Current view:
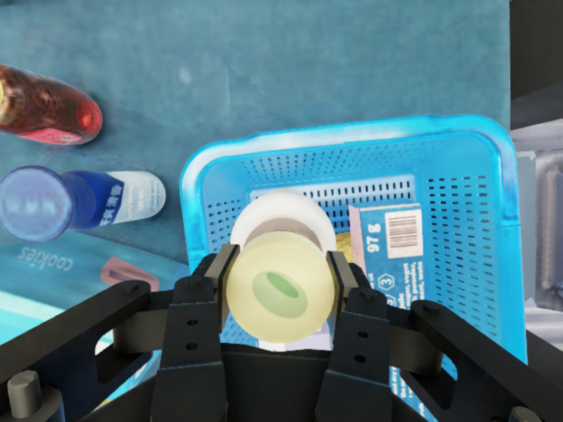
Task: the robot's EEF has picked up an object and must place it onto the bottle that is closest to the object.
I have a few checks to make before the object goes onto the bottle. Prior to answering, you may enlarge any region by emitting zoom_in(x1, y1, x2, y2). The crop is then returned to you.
zoom_in(150, 180, 330, 360)
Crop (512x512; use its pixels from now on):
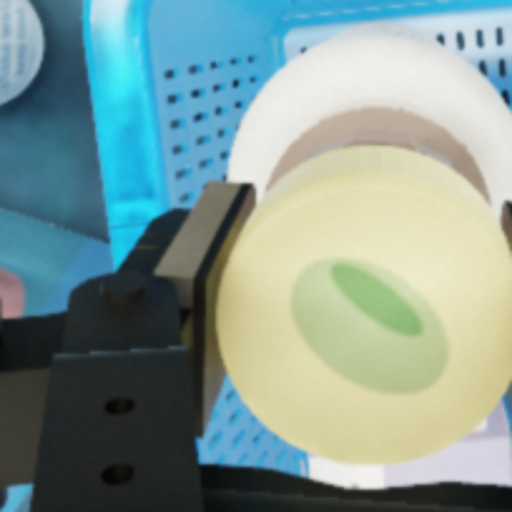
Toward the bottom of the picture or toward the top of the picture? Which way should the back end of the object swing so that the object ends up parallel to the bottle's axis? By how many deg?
up, 5°
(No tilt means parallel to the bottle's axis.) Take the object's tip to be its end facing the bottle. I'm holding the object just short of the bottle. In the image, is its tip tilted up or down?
Up
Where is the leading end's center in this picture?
[373, 276]
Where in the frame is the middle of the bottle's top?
[376, 243]
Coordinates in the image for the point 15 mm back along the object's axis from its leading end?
[370, 317]
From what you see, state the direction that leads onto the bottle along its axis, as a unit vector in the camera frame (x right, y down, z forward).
[0.01, -0.08, 1.00]
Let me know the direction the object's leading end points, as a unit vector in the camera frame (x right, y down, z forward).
[0.02, -0.17, 0.99]
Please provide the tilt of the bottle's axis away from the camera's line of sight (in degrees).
14°
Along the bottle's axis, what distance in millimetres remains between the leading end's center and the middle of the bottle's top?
Can't tell exactly when looking along the axis: about 12 to 30 mm. A look from the side would help.
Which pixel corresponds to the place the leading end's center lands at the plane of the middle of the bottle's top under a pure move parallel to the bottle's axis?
[374, 247]
